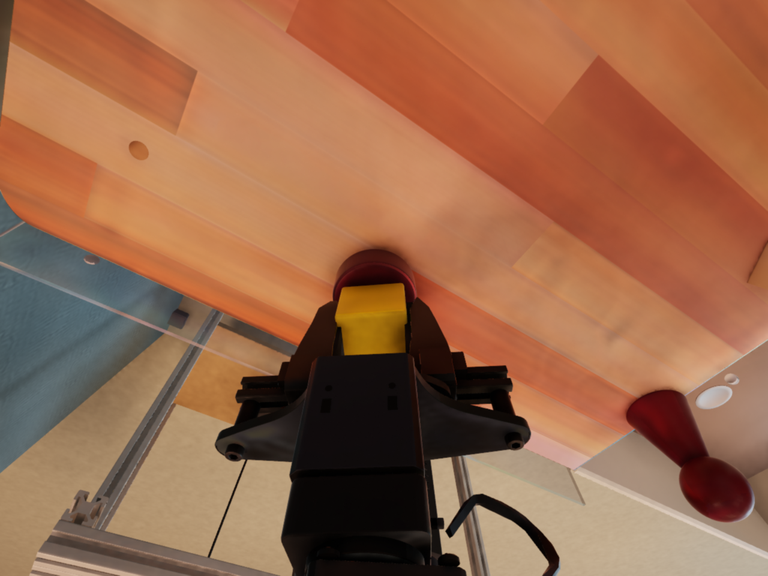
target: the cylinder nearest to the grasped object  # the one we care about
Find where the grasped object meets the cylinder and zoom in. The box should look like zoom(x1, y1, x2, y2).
zoom(290, 240, 460, 410)
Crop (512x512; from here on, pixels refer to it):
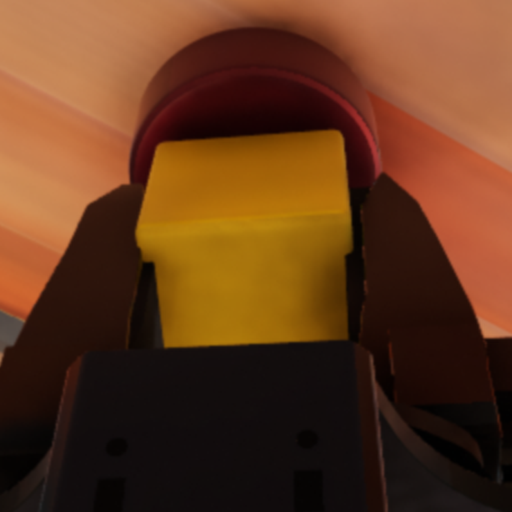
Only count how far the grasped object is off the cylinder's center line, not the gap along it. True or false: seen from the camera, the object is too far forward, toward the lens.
False
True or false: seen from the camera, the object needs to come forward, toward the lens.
True
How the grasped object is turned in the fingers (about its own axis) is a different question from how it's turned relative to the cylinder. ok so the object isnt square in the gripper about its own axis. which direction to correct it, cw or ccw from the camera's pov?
cw
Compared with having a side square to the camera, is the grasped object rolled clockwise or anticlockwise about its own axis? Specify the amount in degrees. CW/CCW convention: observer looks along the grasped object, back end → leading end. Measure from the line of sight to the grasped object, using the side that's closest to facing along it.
8 degrees anticlockwise
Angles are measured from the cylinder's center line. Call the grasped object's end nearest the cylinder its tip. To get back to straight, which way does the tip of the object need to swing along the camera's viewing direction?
Toward the camera
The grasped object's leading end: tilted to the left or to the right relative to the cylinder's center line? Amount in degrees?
1 degree right
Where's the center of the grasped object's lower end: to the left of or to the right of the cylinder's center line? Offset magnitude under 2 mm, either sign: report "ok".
ok
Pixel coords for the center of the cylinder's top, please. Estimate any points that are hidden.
[255, 182]
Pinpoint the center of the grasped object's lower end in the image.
[256, 214]
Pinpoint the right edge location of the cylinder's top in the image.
[380, 184]
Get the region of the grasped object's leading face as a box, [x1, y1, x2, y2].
[155, 126, 352, 296]
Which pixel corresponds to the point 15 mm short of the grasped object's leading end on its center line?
[254, 260]
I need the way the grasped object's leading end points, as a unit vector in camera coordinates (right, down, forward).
[0.01, -0.41, 0.91]
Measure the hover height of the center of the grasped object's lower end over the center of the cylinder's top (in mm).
4.7
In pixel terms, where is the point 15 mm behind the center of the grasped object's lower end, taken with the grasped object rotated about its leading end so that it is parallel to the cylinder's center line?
[256, 271]
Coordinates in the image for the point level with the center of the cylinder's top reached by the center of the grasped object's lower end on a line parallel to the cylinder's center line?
[257, 197]
